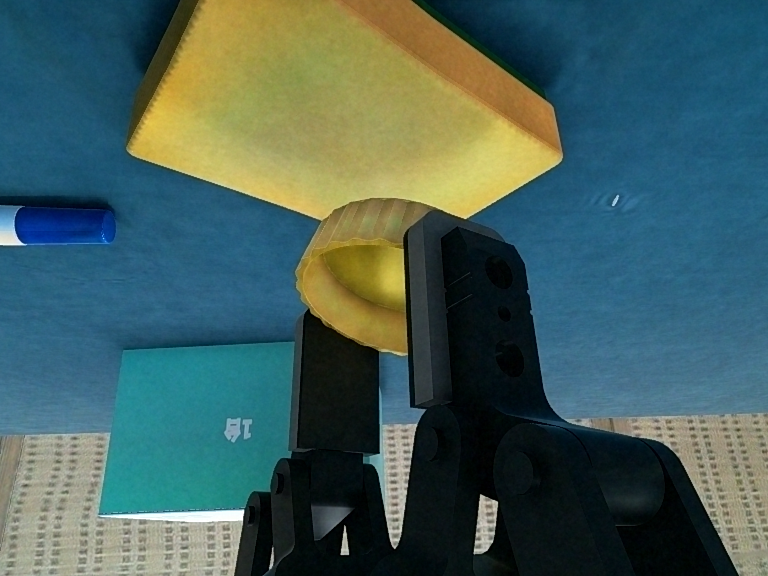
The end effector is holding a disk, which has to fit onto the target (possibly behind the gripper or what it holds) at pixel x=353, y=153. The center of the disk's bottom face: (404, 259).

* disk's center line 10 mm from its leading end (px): (395, 291)
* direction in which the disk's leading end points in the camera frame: [0.23, -0.79, 0.56]
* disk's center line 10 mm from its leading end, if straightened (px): (406, 296)
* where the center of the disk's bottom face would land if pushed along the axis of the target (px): (399, 161)
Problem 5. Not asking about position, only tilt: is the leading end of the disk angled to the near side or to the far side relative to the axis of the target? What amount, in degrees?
far side, 11°
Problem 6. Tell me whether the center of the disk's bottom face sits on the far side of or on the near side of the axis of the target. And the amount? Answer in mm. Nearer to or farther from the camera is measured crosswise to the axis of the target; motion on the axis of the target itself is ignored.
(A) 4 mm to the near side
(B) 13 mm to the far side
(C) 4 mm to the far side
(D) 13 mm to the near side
C
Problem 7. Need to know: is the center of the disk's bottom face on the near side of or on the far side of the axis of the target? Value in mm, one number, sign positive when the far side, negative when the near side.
+4
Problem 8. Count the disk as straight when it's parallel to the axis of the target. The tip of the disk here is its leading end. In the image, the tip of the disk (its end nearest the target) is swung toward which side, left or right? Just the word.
right
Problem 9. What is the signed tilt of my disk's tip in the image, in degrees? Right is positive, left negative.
15°
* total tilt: 19°
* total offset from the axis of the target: 13 mm
